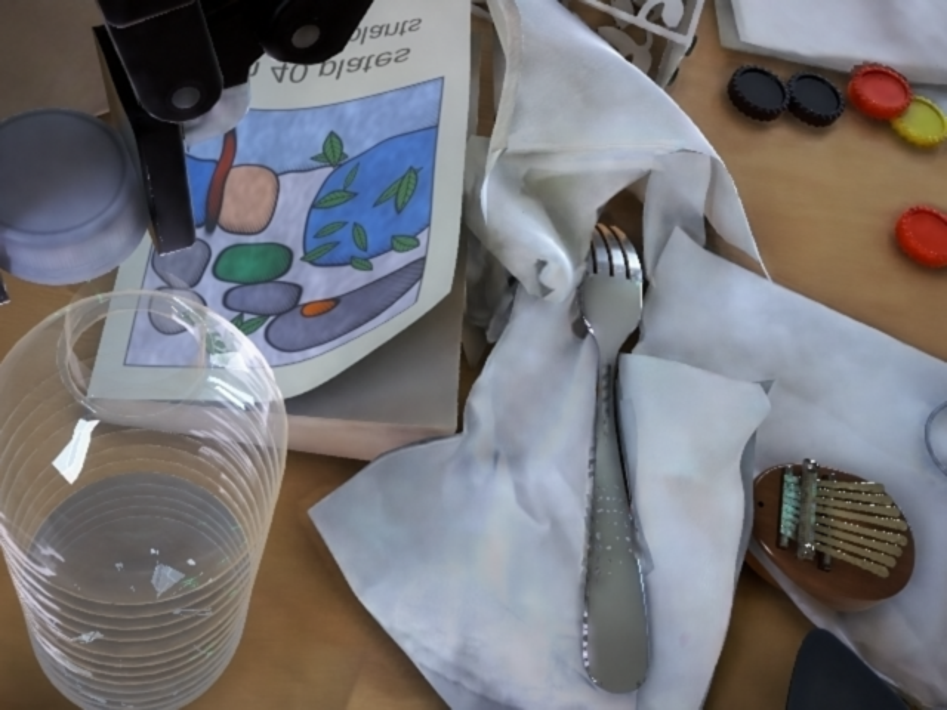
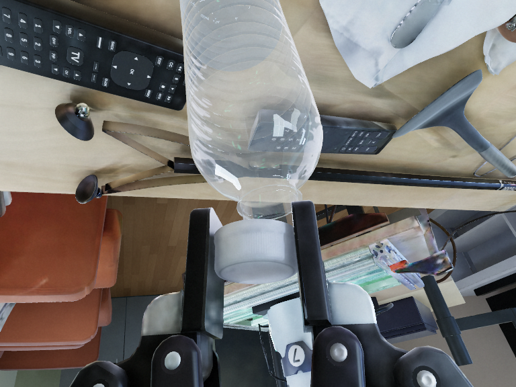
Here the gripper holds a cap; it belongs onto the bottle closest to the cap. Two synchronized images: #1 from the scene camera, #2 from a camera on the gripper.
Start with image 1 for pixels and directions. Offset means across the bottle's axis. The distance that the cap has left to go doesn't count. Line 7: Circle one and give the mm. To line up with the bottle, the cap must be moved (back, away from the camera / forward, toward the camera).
Forward, toward the camera, 16 mm
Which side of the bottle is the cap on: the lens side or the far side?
the far side
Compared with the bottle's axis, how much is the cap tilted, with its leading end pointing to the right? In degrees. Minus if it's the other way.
7
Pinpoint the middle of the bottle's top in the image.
[137, 350]
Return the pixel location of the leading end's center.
[63, 212]
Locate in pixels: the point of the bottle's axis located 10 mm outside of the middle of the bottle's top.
[136, 322]
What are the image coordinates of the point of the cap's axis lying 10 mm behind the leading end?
[51, 178]
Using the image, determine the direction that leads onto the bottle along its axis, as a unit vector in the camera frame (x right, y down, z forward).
[-0.25, 0.48, 0.84]
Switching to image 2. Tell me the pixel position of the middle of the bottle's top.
[270, 206]
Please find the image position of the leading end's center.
[256, 237]
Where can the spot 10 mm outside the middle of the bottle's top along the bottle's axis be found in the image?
[274, 228]
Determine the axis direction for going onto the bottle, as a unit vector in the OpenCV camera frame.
[-0.16, -0.84, 0.52]
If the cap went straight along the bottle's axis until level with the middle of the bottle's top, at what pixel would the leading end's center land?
[247, 186]
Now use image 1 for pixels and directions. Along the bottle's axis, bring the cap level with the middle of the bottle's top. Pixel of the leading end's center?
[70, 278]
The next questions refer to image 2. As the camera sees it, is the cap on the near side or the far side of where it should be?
the near side
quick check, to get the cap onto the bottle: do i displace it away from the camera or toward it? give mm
away from the camera, 18 mm
